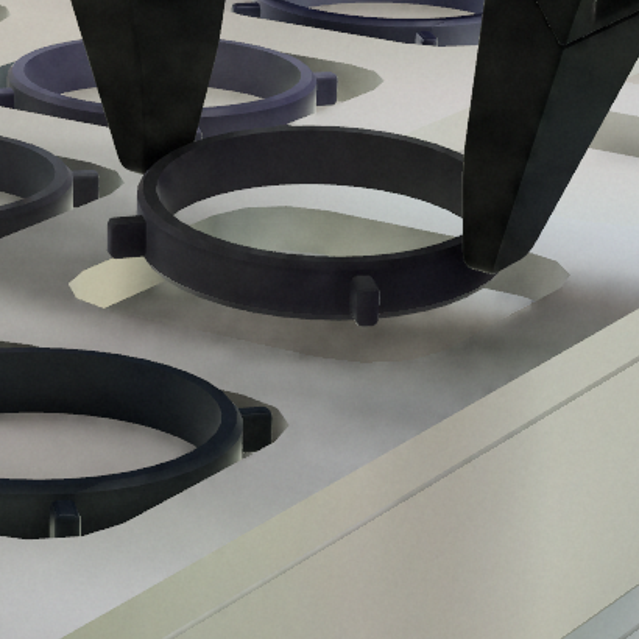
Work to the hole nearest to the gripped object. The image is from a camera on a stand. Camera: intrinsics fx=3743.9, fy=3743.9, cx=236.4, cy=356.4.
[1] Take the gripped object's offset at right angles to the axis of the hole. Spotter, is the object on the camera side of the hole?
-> Yes

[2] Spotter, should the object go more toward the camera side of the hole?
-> No

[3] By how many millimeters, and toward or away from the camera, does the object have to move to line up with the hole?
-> 3.3 mm away from the camera.

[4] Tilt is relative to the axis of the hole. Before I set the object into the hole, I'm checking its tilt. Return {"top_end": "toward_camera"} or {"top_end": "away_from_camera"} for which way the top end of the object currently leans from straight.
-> {"top_end": "toward_camera"}
